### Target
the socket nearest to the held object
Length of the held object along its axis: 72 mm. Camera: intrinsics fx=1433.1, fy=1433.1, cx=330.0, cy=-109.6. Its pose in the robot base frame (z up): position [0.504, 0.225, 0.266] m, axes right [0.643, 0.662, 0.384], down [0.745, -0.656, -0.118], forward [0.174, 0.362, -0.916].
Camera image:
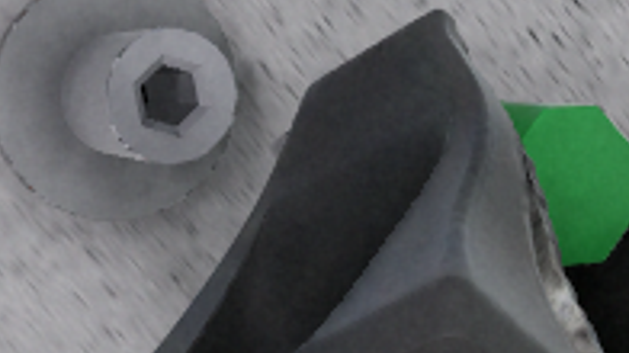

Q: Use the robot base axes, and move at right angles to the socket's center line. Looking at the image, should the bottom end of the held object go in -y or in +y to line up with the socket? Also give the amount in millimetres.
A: 1 mm -y

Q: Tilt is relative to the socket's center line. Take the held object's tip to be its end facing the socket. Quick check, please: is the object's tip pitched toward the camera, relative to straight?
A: Yes

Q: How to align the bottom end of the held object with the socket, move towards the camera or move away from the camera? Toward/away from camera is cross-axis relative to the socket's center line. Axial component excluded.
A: Towards

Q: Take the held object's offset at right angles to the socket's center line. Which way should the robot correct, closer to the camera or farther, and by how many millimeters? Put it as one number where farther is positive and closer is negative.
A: -10 mm

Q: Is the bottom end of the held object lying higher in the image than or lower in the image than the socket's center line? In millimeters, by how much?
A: 6 mm lower

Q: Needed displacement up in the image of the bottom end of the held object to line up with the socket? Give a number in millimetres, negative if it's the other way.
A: +6

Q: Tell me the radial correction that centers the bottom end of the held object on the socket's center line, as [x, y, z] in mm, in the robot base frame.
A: [-11.5, -1.2, 0.0]

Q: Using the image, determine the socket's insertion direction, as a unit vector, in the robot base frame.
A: [0.00, 0.00, -1.00]

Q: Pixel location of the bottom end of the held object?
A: x=279, y=148

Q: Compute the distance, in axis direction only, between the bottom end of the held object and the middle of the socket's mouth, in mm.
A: 26

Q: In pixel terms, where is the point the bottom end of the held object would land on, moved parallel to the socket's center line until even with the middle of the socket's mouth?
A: x=224, y=141

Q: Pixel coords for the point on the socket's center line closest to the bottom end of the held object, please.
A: x=222, y=98

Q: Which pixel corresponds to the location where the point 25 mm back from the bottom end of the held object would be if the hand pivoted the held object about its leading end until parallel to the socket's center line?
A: x=347, y=157

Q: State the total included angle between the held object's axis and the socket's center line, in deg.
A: 4
